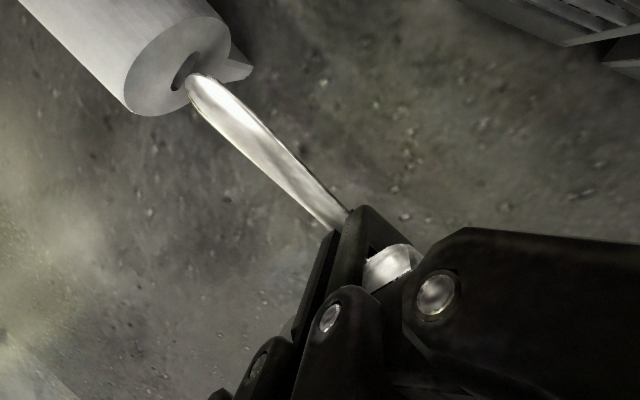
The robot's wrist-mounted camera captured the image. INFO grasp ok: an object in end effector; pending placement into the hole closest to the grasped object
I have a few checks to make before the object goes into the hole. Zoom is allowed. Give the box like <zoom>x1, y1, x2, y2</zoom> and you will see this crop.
<zoom>100, 0, 300, 200</zoom>
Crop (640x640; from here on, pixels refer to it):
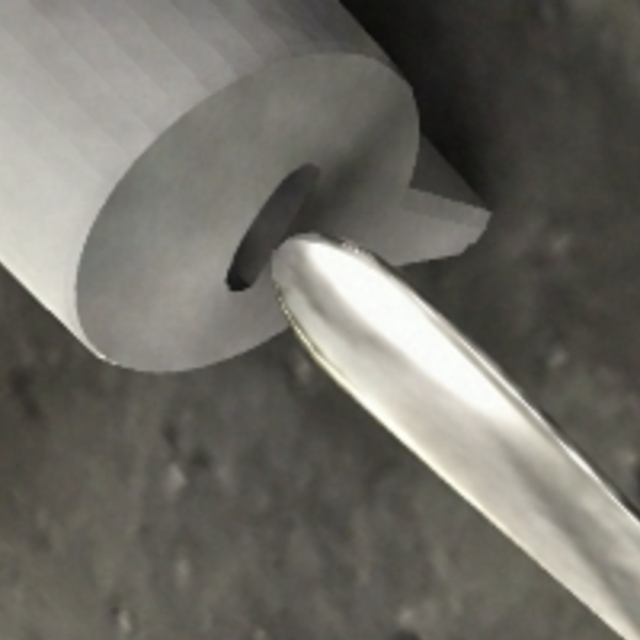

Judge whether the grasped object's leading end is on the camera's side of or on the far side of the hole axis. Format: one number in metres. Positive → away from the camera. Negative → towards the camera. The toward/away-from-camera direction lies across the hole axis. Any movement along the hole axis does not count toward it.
0.002

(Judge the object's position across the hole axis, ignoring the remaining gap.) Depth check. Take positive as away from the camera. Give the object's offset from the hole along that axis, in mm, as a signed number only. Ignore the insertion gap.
+2

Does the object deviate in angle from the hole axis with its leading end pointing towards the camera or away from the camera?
Away

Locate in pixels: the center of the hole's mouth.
[267, 230]

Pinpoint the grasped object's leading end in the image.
[281, 252]

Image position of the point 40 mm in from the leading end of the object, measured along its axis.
[616, 560]

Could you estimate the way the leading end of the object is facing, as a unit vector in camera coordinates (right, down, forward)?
[-0.73, -0.67, -0.11]

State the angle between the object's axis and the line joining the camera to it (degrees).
63 degrees

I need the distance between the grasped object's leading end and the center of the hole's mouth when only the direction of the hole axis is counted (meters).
0.001 m

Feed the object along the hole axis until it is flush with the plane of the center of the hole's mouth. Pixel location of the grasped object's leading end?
[272, 242]

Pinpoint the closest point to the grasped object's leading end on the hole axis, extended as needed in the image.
[276, 240]
